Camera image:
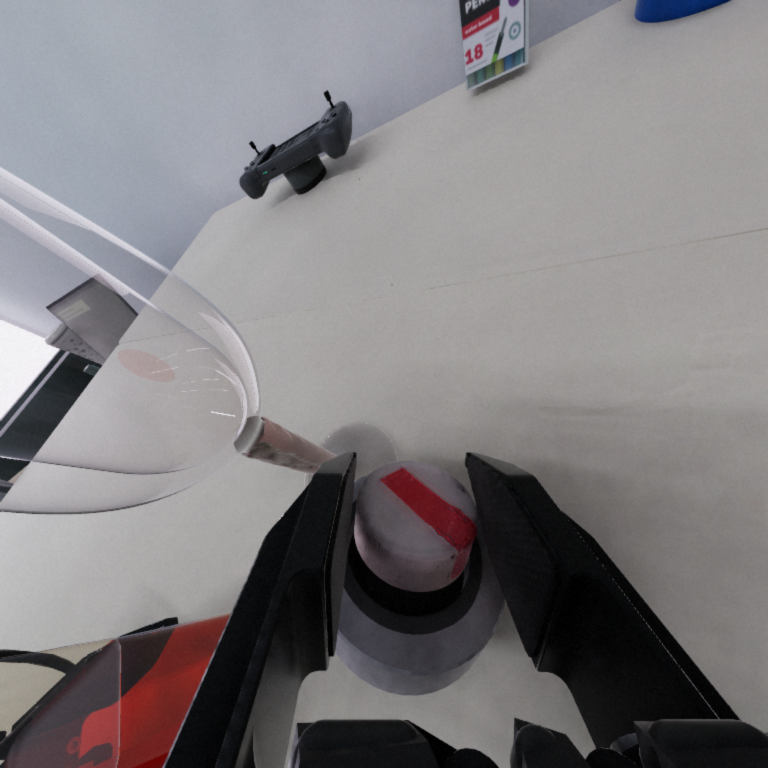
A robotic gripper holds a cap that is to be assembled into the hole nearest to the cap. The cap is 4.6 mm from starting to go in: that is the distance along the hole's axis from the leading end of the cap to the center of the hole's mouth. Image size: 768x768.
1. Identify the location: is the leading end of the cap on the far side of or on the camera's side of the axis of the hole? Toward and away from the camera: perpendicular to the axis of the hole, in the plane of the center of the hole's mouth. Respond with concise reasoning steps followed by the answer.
Leading end at [411, 529], hole at [408, 541]
Gap along the axis ≈ 4.6 mm
Pushed straight in, it lands at [409, 537]
Its miss has a component of 4.9 px away from the camera
Scale that way ≈ 2.77 px/mm
Offset = 4.9 / 2.77 = 1.8 mm
=> far side
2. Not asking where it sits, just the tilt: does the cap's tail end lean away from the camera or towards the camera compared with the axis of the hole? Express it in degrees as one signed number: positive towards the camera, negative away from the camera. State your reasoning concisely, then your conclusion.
Leading end at [411, 529]
10 mm back along its center line: [415, 508]
If it were straight, that would be at [414, 511]
The difference has a component of 3.0 px away from the camera
At about 2.69 px/mm, that's 3.0 / 2.69 = 1.1 mm
Its tail end leans asin(1.1 / 10) = 6° that way, so its leading end points towards the camera
=> -6
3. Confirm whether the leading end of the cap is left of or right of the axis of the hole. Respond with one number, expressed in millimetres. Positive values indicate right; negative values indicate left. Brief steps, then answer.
Leading end at [411, 529], hole at [408, 541]
Gap along the axis ≈ 4.6 mm
Pushed straight in, it lands at [409, 537]
Its miss has a component of 0.6 px right
Scale that way ≈ 2.93 px/mm
Offset = 0.6 / 2.93 = 0.2 mm
=> +0.2
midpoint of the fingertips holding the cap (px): [411, 458]
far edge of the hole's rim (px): [418, 492]
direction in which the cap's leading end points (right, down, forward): [-0.08, 0.91, 0.41]
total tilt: 7°
